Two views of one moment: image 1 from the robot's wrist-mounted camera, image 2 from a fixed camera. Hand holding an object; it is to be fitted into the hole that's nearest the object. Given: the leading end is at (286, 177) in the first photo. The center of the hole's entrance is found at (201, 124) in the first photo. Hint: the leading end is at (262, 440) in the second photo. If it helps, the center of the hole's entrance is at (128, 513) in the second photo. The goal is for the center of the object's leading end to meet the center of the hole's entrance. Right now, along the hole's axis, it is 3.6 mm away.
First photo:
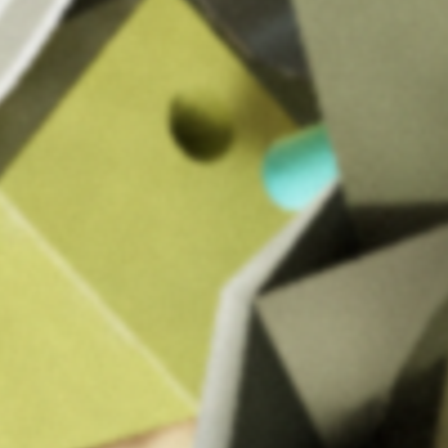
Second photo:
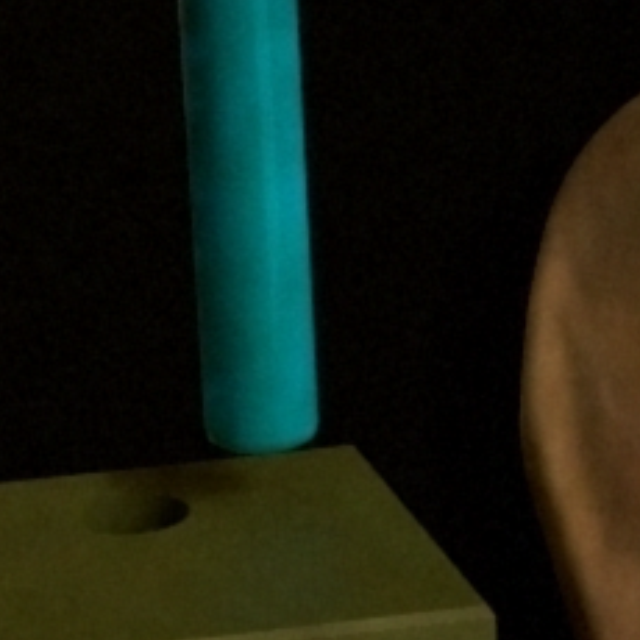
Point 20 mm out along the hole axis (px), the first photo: (328, 69)
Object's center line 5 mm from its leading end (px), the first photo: (317, 165)
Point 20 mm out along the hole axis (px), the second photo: (110, 207)
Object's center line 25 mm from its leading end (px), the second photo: (240, 57)
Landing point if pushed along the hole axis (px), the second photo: (264, 495)
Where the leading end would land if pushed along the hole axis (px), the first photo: (264, 186)
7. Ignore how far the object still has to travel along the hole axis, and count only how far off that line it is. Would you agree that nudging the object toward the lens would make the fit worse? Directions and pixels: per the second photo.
No
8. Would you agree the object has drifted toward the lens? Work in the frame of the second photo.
No
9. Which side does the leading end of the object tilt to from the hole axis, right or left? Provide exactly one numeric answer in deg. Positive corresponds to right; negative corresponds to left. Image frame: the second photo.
0.5
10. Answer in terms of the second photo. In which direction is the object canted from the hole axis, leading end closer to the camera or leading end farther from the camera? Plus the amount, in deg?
Farther, 1.3°
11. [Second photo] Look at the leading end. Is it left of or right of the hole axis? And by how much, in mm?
Right, 8.7 mm
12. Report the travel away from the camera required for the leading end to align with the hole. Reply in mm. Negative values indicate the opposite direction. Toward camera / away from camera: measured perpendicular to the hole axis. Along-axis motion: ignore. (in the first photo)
-4.4
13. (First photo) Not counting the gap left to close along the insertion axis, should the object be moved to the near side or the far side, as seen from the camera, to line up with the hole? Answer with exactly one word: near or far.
near
